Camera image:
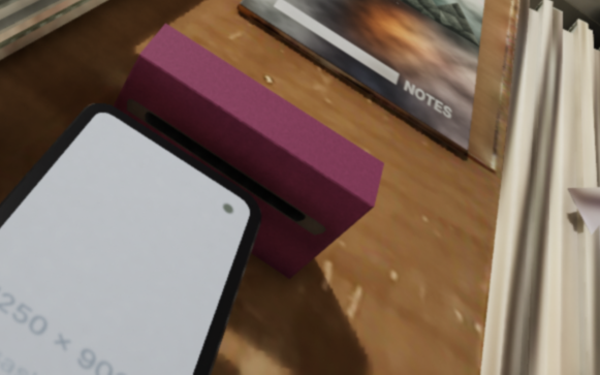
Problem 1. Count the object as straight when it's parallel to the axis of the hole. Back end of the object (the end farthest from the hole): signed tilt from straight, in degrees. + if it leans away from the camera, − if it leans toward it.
-7°
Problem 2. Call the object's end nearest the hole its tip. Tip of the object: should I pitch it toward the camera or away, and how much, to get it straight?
Toward, 7°
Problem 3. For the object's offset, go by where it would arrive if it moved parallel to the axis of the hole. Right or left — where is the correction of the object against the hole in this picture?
Right
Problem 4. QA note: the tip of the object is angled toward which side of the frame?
Left
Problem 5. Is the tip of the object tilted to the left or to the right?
The tip is tilted to the left.
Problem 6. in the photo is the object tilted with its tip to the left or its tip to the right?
left
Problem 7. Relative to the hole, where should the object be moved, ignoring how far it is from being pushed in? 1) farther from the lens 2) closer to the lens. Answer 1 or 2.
1
